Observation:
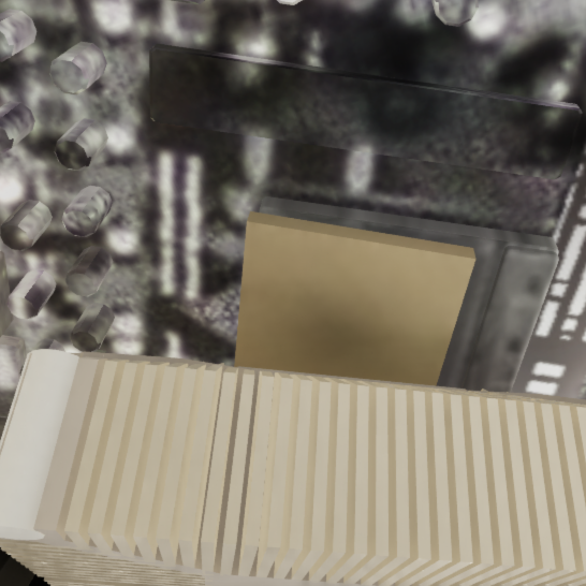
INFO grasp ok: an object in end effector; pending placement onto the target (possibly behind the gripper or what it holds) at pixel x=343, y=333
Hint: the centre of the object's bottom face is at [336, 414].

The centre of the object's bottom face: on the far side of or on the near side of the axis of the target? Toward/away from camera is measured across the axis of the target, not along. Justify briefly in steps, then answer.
Leading end at [336, 414], target at [343, 333]
Gap along the axis ≈ 21.5 mm
Pushed straight on, it lands at [342, 329]
Its miss has a component of 3.4 px to the near side
Scale that way ≈ 4.27 px/mm
Offset = 3.4 / 4.27 = 0.8 mm
Answer: Near side
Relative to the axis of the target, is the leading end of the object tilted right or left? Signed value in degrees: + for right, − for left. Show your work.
Leading end at [336, 414]
20 mm back along its center line: [332, 551]
If it were straight, that would be at [329, 524]
The difference has a component of 4.5 px right
At about 7.3 px/mm, that's 4.5 / 7.3 = 0.6 mm
Its back end leans asin(0.6 / 20) = 2° that way, so its leading end points left
Answer: -2
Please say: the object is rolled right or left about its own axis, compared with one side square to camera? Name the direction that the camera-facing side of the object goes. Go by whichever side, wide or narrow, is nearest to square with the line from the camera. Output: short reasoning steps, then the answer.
Across its leading end, its midline runs from [200, 401] to [468, 427]
Square to the camera, that would run from [201, 408] to [473, 420]
So it's rolled about 8° right
Answer: Right
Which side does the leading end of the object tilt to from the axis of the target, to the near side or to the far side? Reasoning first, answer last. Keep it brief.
If it were straight, the object would be seen about 45° from end-on
It's seen about 70° from end-on
Its back end leans 70 - 45 = 25° to the far side, so its leading end points to the near side
Answer: Near side
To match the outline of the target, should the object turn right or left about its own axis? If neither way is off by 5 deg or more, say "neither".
neither
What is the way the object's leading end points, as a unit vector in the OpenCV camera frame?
[0.05, -0.83, 0.56]
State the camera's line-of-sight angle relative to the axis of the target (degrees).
39 deg
